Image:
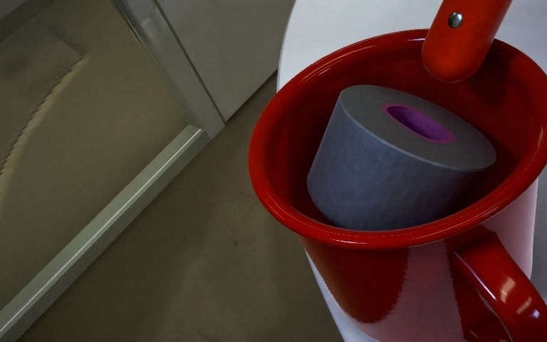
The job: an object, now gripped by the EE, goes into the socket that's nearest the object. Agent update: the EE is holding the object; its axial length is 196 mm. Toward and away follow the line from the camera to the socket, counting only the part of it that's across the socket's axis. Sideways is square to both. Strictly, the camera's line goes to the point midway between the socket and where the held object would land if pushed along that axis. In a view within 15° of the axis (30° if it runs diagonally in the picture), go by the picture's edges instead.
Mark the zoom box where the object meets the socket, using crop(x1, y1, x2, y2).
crop(270, 0, 500, 230)
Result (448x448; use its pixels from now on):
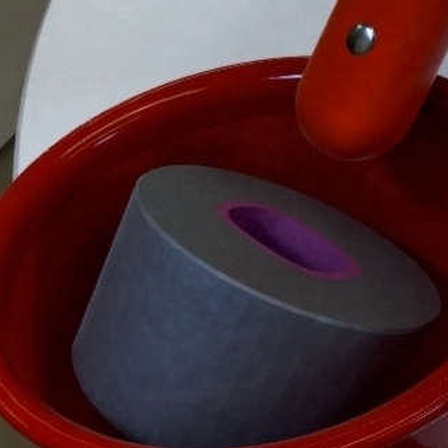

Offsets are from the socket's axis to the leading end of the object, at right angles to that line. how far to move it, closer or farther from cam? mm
closer, 1.9 mm

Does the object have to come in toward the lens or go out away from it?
in

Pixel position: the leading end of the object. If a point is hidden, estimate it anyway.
(329, 154)

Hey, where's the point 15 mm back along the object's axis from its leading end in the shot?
(373, 63)

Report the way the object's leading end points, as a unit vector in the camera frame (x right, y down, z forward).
[-0.28, 0.83, 0.49]

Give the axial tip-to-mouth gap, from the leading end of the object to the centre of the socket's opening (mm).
14.6

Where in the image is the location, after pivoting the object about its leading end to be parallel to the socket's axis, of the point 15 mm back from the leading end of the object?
(373, 64)

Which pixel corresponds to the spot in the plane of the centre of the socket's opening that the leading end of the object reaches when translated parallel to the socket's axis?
(290, 234)
